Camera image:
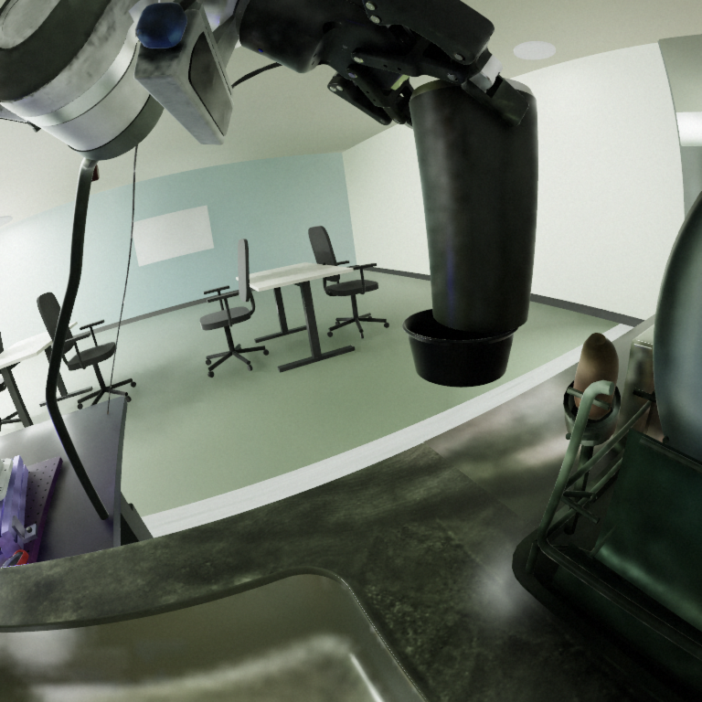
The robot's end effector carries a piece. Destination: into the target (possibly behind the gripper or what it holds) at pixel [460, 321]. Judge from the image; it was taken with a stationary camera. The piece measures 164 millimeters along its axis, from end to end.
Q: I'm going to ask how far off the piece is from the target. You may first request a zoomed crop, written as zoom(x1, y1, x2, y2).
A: zoom(342, 50, 702, 410)
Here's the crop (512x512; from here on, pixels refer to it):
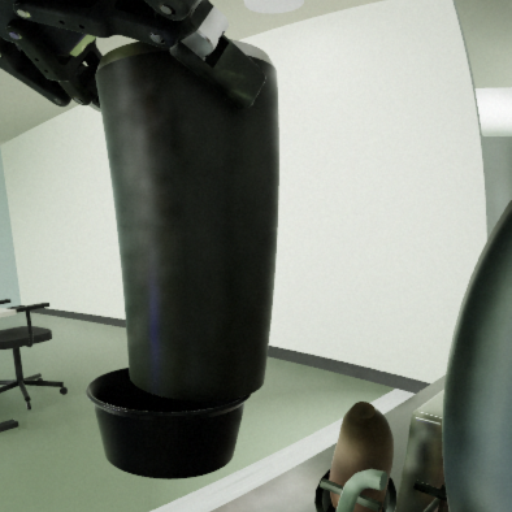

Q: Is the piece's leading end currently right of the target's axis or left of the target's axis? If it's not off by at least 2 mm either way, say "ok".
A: Right

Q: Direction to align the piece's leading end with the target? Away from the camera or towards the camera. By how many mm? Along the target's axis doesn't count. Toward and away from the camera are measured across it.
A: Can't tell exactly from this view: somewhere between 13.0 mm towards and 3.0 mm towards. A closer look or another angle would help.

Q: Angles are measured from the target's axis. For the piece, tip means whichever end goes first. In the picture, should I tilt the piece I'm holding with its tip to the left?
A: No

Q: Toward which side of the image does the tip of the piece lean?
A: Left

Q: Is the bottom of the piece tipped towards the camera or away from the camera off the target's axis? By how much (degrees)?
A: Away, 3 degrees

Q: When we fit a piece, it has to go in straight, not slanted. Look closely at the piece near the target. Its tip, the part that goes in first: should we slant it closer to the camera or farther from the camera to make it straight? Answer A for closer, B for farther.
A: A

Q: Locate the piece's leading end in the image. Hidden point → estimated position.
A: (197, 375)

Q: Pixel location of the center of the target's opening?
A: (169, 385)

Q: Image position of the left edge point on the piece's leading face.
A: (129, 374)

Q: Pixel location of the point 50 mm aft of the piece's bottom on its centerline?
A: (196, 279)

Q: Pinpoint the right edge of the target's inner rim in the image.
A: (247, 384)

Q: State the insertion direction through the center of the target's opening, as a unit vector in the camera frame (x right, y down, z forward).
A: [0.13, 0.93, 0.35]

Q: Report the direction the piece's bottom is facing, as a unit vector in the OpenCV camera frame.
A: [0.11, 0.91, 0.41]

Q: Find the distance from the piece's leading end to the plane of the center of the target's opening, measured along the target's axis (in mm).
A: 3.3 mm

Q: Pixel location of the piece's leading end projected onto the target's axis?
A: (168, 379)
